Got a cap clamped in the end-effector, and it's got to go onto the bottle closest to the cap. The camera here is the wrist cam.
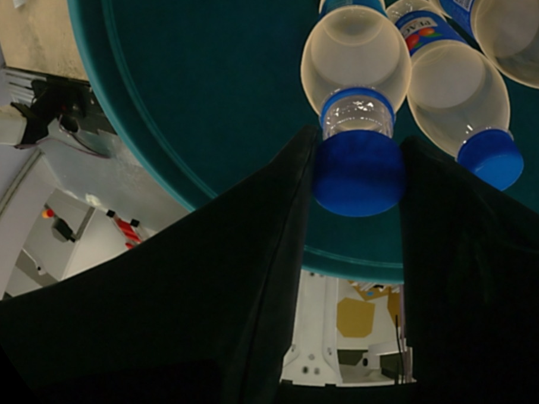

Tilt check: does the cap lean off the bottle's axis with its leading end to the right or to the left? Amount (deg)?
Left, 1.0 degrees
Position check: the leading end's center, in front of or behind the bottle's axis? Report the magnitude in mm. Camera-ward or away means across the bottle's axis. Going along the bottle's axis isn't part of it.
In front, 2 mm
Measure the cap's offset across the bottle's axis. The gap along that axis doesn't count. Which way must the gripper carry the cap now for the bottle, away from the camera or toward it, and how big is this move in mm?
Away from the camera, 2 mm.
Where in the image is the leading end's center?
(358,163)
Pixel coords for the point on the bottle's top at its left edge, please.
(325,143)
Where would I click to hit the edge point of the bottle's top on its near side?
(357,116)
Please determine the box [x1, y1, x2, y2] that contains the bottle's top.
[325, 116, 391, 165]
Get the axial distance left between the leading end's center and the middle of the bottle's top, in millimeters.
12 mm
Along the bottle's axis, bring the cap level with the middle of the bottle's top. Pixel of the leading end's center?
(357,138)
